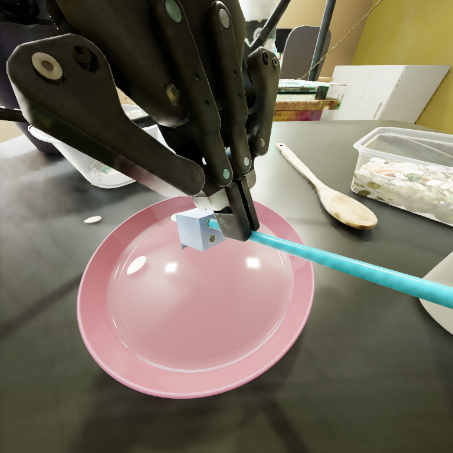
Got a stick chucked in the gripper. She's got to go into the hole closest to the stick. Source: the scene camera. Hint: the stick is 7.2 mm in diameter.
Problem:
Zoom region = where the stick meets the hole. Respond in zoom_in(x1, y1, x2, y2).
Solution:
zoom_in(150, 160, 250, 260)
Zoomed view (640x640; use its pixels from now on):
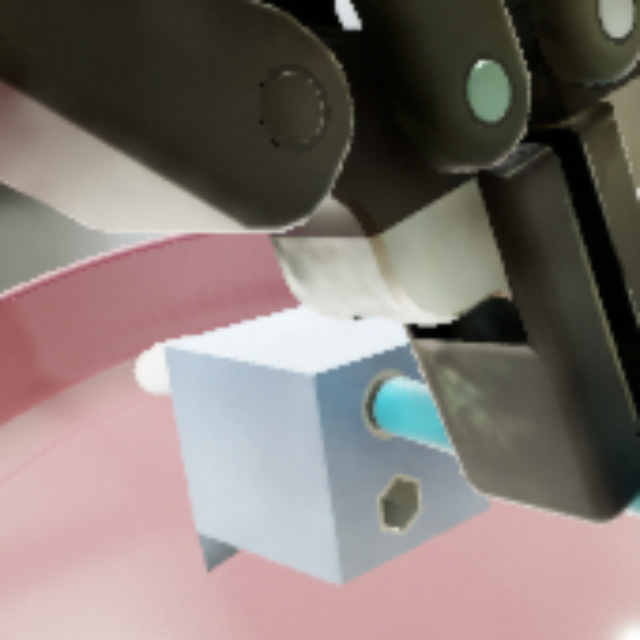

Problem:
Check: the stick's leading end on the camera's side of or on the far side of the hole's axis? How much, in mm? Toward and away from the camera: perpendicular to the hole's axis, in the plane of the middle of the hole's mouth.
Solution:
camera's side, 3.0 mm
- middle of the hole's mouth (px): (388, 404)
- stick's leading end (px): (391, 403)
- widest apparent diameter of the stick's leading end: 56 px
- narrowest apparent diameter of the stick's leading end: 40 px
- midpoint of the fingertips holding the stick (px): (582, 465)
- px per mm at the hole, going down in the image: 7.5
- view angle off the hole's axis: 44 deg
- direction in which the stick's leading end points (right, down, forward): [-0.72, -0.22, 0.66]
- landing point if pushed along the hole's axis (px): (372, 399)
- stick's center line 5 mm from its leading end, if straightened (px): (419, 409)
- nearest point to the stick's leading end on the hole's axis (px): (407, 408)
